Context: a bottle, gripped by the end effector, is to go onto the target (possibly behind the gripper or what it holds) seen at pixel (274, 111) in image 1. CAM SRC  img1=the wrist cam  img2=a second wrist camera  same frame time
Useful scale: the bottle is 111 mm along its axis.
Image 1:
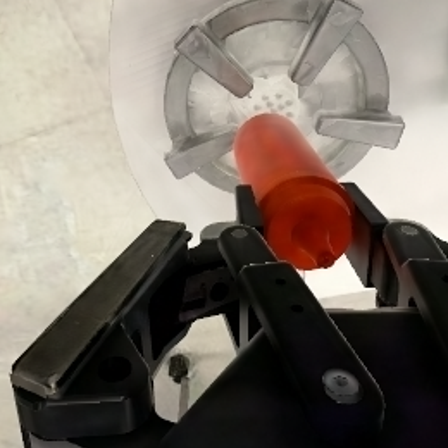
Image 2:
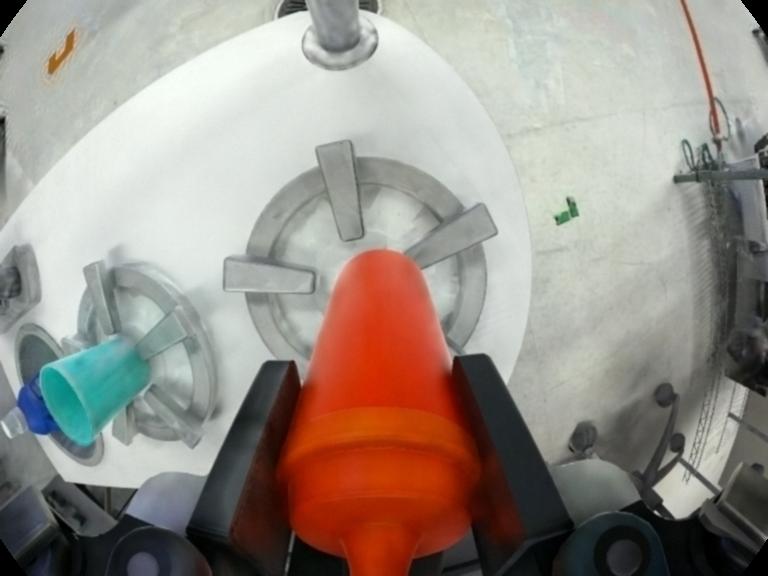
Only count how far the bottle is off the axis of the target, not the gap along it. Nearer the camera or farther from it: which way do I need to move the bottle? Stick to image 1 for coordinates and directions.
Nearer the camera.
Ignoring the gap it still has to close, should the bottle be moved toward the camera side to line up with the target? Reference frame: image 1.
Yes
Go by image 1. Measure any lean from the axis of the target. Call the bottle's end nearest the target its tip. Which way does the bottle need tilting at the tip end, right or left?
Right
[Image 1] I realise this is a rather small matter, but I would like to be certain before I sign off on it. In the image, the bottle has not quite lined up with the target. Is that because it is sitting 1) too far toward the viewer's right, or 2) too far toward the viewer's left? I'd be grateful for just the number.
2
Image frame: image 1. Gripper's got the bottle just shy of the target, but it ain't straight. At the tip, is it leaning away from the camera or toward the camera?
Away
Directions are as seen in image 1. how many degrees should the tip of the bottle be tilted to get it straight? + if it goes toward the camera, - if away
+11.7°
